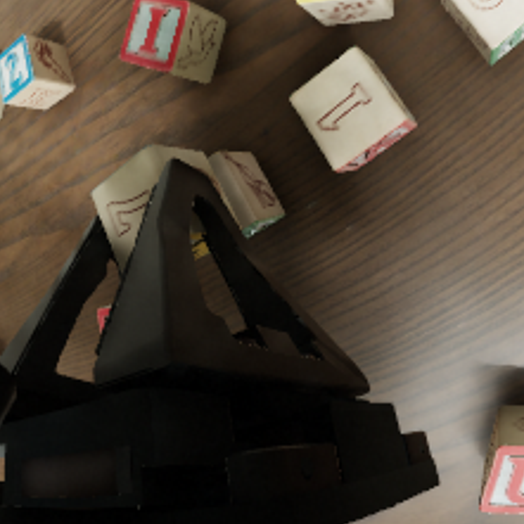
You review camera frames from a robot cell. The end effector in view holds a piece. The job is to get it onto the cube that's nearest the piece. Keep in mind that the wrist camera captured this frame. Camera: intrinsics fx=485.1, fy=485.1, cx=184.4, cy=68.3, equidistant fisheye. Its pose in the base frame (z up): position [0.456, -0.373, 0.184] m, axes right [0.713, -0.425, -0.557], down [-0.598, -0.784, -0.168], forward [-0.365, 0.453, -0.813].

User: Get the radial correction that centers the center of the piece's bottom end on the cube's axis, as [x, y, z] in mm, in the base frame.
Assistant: [-1.3, 2.2, 0.0]
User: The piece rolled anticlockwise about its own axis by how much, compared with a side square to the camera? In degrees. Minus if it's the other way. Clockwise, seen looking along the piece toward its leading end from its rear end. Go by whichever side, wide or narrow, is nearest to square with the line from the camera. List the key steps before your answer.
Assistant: Across its leading end, its midline runs from (176, 175) to (211, 250)
Square to the camera, that would run from (192, 168) to (194, 255)
So it's rolled about 29° anticlockwise
So: 29
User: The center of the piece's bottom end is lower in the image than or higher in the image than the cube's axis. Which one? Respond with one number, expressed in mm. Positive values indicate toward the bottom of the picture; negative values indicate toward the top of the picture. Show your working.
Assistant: Leading end at (193, 211), cube at (205, 205)
Gap along the axis ≈ 11.6 mm
Pushed straight on, it lands at (210, 209)
Its miss has a component of 4.3 px toward the bottom of the picture
Scale that way ≈ 2.7 px/mm
Offset = 4.3 / 2.7 = 1.6 mm
So: 1.6
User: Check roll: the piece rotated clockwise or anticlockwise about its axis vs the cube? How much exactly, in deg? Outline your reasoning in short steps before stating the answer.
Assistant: Across its leading end, its midline runs from (176, 175) to (211, 250)
Matched to the cube, that would run from (176, 174) to (210, 251)
So it's rolled about 2° anticlockwise
So: 2° anticlockwise
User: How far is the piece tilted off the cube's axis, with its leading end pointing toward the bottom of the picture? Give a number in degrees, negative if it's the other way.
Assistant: 4
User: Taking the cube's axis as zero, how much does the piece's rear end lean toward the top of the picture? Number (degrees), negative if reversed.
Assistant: 4
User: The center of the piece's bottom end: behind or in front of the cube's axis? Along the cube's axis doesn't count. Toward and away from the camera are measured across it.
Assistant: in front
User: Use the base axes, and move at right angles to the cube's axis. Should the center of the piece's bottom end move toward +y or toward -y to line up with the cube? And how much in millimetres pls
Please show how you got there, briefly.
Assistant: Move toward the bottom of the picture ≈ -1.6 mm, along [-0.37, -0.93, 0.00]
Move away from the viewer ≈ 2.0 mm, along [-0.93, 0.37, 0.00]
y: -1.6 × -0.93 + 2.0 × 0.37 = 2.2 mm
So: 2.2 mm +y
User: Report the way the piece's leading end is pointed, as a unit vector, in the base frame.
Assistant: [0.02, -0.08, -1.00]
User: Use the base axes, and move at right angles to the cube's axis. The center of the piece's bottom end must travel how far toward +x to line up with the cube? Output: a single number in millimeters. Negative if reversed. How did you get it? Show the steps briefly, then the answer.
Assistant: Move toward the bottom of the picture ≈ -1.6 mm, along [-0.37, -0.93, 0.00]
Move away from the viewer ≈ 2.0 mm, along [-0.93, 0.37, 0.00]
x: -1.6 × -0.37 + 2.0 × -0.93 = -1.3 mm
So: -1.3
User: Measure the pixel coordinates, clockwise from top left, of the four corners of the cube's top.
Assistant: (161, 189), (216, 150), (254, 223), (194, 258)
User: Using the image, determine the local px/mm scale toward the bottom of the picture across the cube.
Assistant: 2.7
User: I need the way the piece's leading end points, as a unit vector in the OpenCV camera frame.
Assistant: [0.60, 0.22, 0.77]
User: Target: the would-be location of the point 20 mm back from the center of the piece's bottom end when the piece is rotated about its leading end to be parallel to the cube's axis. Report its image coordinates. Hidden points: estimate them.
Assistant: (158, 216)
